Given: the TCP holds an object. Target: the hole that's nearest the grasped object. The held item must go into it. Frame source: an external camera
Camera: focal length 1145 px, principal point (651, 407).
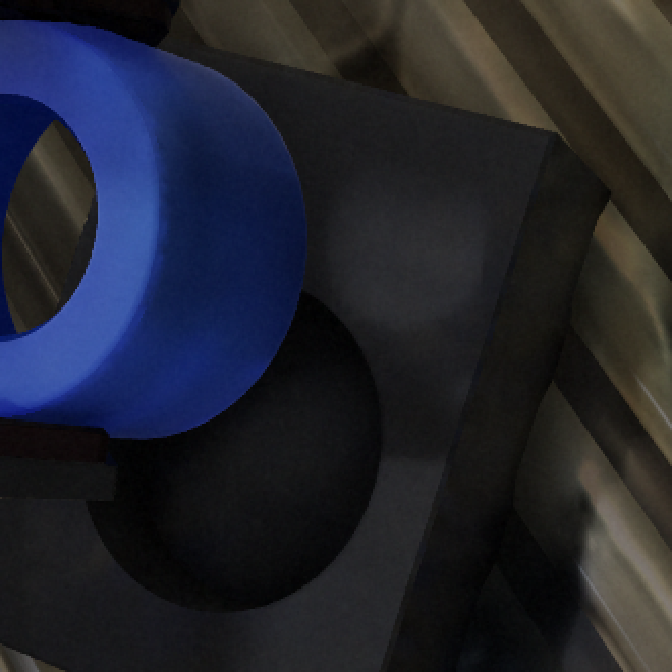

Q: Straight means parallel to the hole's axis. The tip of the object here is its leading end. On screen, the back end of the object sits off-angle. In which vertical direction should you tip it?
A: Up
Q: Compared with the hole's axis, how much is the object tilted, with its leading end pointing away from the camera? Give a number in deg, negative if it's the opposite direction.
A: -2
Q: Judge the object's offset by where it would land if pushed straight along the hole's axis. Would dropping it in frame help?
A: Yes
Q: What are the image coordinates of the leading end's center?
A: (142, 248)
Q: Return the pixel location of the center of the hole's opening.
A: (225, 440)
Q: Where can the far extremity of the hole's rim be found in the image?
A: (84, 404)
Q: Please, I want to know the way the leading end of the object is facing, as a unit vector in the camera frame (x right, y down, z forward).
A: [0.27, 0.01, 0.96]
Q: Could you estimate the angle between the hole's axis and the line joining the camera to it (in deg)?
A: 34
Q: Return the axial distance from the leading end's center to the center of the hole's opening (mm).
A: 21.4
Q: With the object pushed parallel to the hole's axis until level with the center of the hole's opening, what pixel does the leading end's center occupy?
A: (247, 285)
